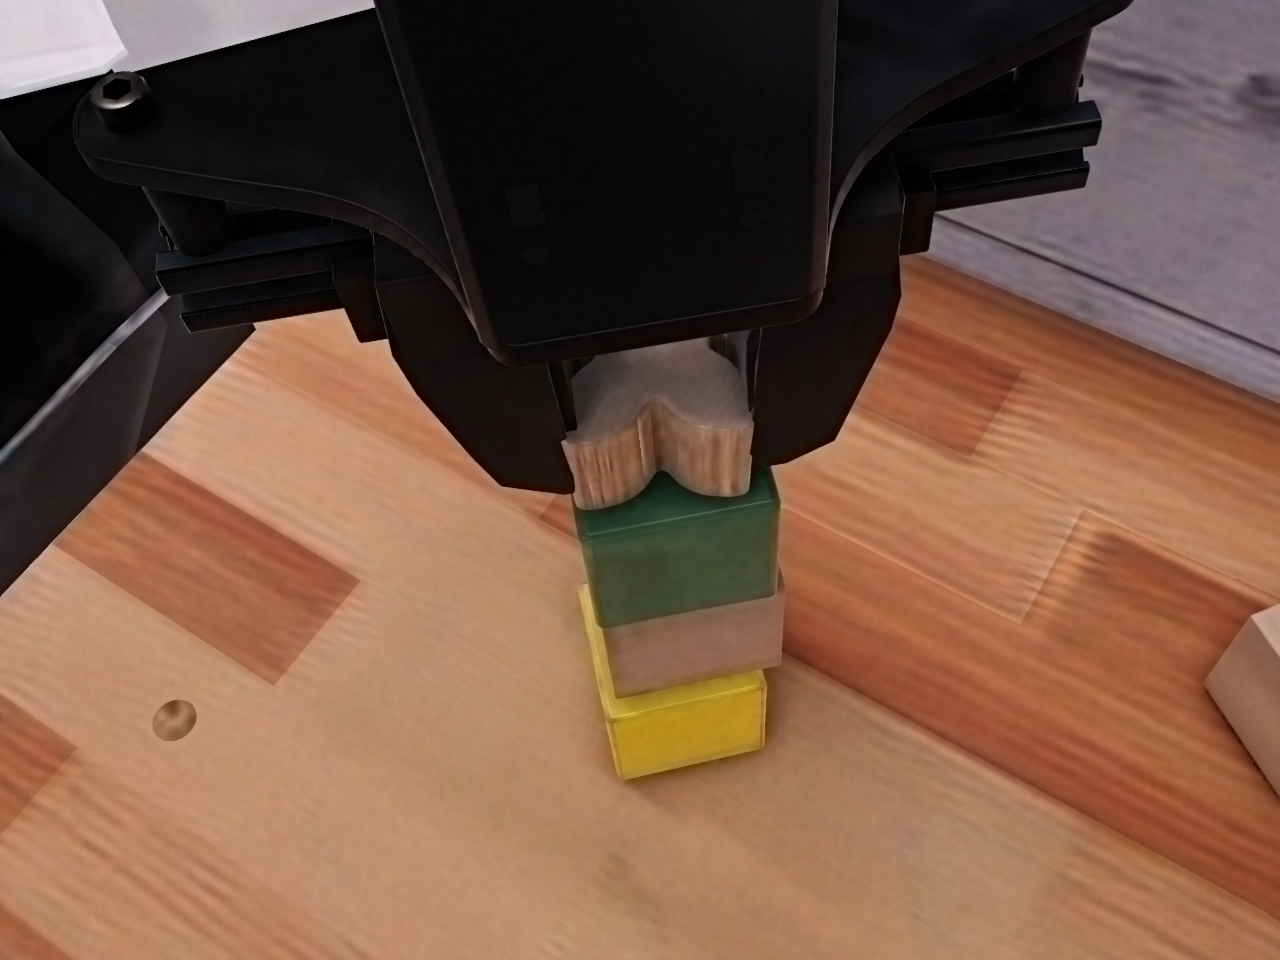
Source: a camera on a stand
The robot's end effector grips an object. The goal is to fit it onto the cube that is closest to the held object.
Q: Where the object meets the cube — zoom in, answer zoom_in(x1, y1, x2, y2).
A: zoom_in(390, 240, 850, 700)
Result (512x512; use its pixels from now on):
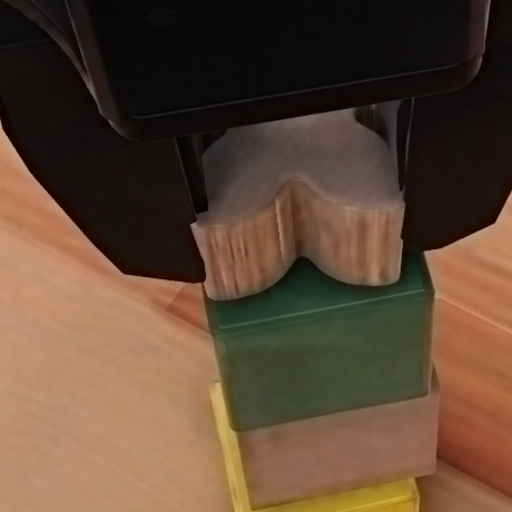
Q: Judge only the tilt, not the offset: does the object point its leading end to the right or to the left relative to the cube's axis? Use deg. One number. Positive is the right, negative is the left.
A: 0
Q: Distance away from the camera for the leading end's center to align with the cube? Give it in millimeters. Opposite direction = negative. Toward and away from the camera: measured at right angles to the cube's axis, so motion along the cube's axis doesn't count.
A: 0.1
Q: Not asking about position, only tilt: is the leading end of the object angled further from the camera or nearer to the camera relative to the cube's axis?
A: further
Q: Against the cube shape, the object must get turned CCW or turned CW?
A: CCW
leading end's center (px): (297, 205)
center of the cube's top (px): (302, 220)
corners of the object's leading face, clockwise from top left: (195, 129), (384, 111), (404, 285), (207, 303)
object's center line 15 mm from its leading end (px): (293, 155)
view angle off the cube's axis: 34°
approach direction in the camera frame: [0.06, 0.53, 0.84]
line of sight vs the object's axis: 23°
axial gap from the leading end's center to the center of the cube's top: 3.6 mm
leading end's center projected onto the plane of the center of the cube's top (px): (299, 221)
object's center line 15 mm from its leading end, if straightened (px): (291, 133)
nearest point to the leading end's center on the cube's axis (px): (301, 204)
